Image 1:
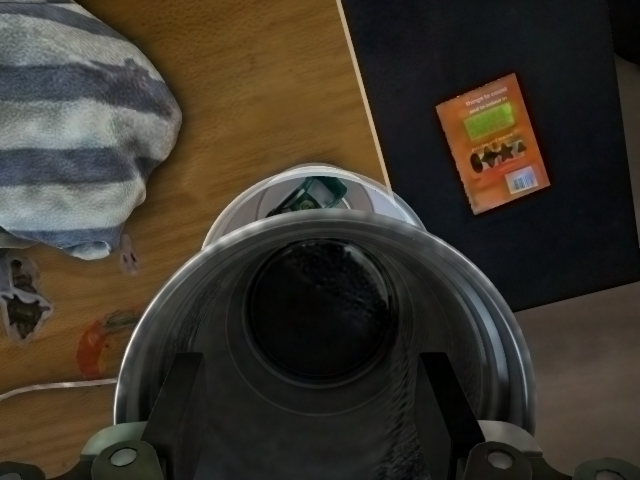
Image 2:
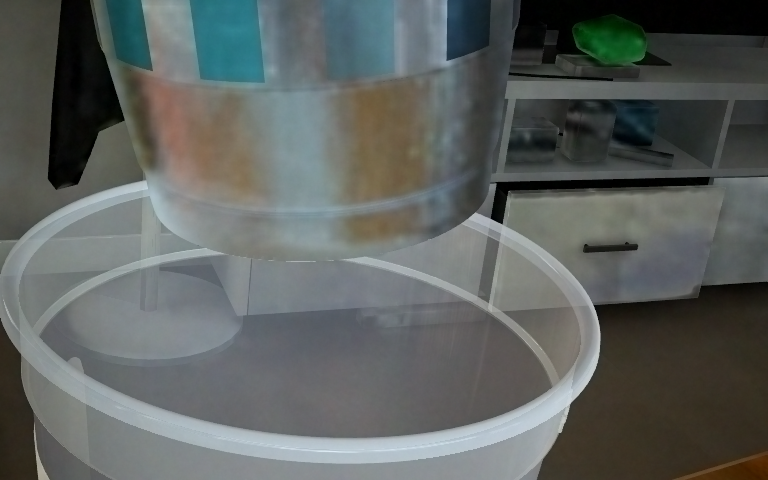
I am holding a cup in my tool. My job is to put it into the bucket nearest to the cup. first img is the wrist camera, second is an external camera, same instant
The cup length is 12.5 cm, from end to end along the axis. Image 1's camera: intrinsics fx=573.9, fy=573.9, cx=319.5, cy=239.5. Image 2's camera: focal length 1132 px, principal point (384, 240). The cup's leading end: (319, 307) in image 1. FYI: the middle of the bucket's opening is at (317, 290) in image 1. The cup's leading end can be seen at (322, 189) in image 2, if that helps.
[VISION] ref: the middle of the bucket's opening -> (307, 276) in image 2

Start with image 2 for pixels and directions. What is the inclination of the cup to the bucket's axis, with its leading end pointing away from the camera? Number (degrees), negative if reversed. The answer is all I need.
1
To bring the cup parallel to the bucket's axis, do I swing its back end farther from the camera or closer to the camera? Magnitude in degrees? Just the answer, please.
farther, 1°
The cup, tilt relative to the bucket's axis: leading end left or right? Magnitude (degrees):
right, 10°
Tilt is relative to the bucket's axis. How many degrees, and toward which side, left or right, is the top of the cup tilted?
10 degrees, left
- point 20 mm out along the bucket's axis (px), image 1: (317, 305)
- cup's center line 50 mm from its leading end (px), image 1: (322, 335)
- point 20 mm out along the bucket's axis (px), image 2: (317, 182)
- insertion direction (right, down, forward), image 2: [-0.12, 0.91, 0.40]
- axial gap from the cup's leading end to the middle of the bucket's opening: 18 mm
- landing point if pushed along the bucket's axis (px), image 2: (313, 275)
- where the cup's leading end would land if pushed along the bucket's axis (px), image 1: (318, 293)
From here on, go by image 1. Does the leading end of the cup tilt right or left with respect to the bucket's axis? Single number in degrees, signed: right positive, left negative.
-1
